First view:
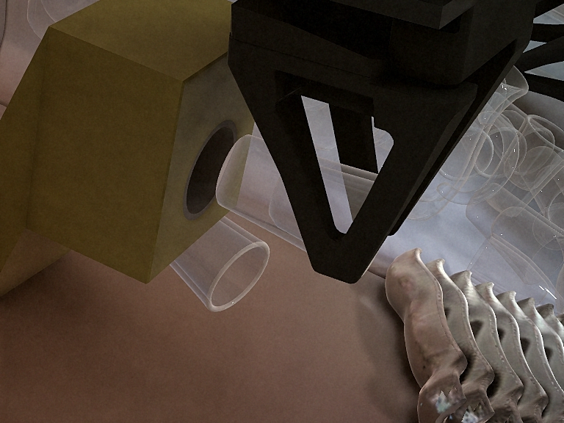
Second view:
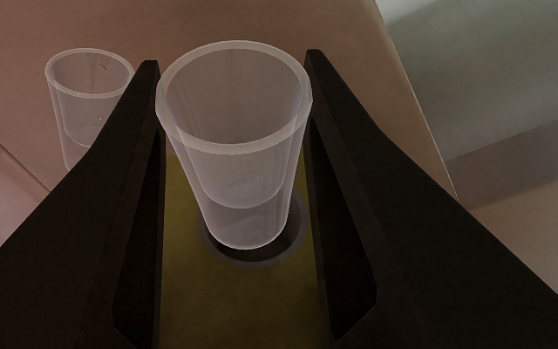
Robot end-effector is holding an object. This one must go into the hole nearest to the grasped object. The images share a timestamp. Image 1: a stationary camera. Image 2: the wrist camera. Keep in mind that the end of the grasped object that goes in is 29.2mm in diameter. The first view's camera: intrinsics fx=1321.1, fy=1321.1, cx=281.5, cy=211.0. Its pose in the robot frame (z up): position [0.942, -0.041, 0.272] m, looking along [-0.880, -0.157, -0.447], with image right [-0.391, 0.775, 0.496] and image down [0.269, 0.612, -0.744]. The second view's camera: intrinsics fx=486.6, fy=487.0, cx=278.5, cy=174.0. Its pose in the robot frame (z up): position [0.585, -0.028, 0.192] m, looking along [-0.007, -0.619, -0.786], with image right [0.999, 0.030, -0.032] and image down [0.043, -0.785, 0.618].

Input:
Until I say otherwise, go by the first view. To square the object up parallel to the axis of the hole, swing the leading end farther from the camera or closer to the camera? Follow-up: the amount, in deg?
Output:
Farther, 1°
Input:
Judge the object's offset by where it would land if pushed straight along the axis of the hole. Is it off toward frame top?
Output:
Yes
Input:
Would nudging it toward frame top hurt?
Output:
Yes
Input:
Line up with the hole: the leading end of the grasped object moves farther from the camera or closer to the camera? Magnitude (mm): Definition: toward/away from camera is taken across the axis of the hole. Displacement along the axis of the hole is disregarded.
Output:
Closer, 0.2 mm
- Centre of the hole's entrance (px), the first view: [210, 170]
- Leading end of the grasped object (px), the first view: [232, 169]
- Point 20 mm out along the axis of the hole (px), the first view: [265, 194]
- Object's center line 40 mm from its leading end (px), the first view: [345, 217]
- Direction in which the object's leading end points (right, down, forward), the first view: [-0.89, -0.38, 0.25]
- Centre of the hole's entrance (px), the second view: [252, 217]
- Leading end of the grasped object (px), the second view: [246, 214]
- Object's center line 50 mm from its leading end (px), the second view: [234, 92]
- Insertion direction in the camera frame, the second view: [-0.02, 0.58, 0.81]
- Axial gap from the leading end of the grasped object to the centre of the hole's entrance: 6.6 mm
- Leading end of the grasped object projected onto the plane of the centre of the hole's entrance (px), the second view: [247, 225]
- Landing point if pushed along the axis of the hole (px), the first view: [214, 161]
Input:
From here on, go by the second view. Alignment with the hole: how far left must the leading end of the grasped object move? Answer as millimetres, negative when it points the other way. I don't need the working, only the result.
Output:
-1.8
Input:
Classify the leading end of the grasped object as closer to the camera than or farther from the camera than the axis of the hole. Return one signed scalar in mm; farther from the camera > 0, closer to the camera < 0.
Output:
-2.7
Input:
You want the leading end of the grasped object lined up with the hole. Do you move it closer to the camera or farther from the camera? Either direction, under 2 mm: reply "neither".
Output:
Farther
